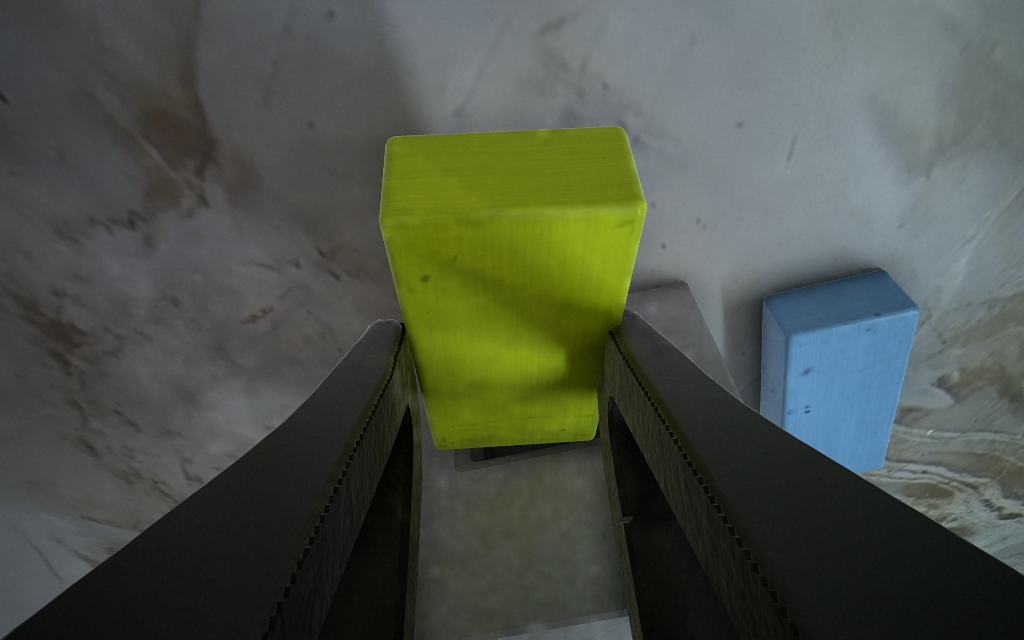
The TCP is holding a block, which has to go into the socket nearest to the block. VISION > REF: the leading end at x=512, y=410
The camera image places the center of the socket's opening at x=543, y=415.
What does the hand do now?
Tilt the block's rear end 9° to the left and 16° further from the camera, pivoting on its leading end. Shift the block 5.3 mm to the right and 2.1 mm further from the camera. Then guide it straight in.
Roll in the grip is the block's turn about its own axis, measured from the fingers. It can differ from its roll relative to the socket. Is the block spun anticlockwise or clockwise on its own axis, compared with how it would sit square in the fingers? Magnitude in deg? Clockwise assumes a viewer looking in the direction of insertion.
anticlockwise, 1°
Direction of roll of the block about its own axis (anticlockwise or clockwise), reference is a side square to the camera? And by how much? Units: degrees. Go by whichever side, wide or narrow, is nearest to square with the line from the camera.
anticlockwise, 3°
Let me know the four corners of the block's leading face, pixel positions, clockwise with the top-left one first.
x=434, y=380, x=584, y=371, x=595, y=442, x=434, y=452
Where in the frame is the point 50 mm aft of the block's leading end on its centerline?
x=510, y=219
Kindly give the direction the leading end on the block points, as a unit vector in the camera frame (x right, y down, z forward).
[0.01, 0.59, 0.81]
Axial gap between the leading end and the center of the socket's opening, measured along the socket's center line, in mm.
6.5 mm
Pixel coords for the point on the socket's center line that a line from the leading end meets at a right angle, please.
x=536, y=394
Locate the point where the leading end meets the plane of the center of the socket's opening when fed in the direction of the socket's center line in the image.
x=520, y=432
